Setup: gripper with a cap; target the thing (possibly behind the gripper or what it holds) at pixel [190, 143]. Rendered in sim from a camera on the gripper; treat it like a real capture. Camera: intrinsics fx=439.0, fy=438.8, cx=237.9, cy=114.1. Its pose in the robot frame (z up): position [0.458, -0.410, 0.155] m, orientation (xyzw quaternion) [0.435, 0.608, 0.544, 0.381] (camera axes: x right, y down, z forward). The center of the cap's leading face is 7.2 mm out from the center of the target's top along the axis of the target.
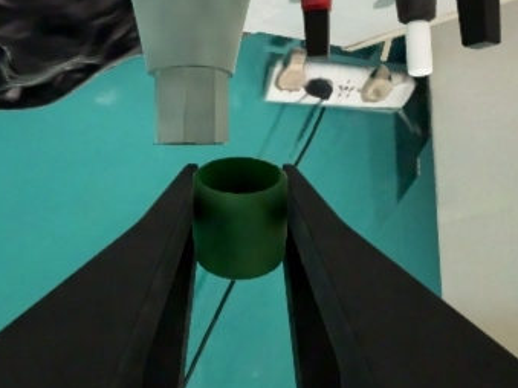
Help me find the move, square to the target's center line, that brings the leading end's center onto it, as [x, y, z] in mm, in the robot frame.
[4.5, -10.7, 0.0]
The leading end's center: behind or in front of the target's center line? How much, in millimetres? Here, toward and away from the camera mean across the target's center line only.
Hard to tell from this view: somewhere between 14.0 mm in front and 7.0 mm behind. I'd look again from closer, or from another side.
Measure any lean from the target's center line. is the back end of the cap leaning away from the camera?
yes
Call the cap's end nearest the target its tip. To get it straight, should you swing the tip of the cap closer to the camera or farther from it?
farther
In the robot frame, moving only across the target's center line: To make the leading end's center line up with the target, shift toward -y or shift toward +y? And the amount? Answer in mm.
-y, 10.7 mm
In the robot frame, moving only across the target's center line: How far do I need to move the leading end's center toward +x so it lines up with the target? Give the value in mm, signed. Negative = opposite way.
4.5
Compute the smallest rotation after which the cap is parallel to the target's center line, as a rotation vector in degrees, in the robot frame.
[8, -24, 0]
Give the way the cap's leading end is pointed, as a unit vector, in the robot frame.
[-0.40, -0.13, -0.91]
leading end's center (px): x=239, y=173
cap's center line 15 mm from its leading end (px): x=239, y=229
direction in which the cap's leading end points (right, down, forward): [0.00, -0.95, -0.31]
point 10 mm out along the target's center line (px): x=190, y=186
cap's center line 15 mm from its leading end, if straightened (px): x=240, y=239
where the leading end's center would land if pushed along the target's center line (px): x=239, y=143
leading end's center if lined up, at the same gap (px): x=190, y=174
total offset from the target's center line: 11.6 mm
